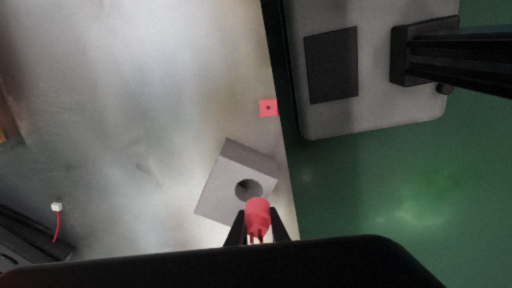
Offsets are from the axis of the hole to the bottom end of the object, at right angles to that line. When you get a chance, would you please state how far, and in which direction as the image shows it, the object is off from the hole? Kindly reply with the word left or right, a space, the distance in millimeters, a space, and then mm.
right 7 mm

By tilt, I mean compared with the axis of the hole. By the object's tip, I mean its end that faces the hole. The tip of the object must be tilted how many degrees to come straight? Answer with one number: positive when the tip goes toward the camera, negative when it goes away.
-4°

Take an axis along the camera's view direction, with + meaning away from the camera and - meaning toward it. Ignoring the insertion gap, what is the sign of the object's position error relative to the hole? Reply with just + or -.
-

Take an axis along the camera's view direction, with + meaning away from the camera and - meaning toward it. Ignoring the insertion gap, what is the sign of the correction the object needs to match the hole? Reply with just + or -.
+
